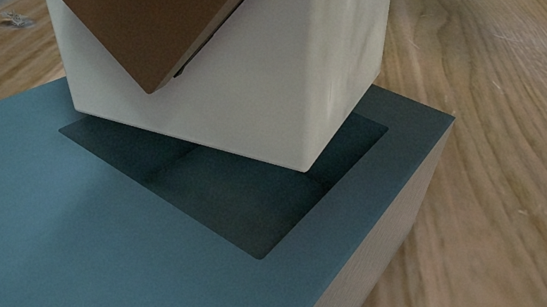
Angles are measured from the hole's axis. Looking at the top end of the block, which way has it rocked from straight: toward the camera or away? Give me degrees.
Away from the camera, 6°
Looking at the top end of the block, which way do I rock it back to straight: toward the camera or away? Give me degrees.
Toward the camera, 6°
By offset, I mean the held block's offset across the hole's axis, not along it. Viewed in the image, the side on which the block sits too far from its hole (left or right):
Right
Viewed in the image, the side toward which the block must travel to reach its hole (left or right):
Left
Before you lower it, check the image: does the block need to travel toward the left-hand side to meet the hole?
Yes
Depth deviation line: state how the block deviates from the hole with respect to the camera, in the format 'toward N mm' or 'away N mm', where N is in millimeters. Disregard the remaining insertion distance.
away 4.8 mm
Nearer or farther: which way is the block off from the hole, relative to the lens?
Farther
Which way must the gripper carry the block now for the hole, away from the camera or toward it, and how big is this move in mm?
Toward the camera, 4.8 mm.
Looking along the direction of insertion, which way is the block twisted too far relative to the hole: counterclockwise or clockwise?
counterclockwise
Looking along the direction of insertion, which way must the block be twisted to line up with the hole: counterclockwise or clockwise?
clockwise
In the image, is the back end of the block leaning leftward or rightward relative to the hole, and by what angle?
Leftward, 4°
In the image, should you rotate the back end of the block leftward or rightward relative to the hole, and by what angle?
Rightward, 4°
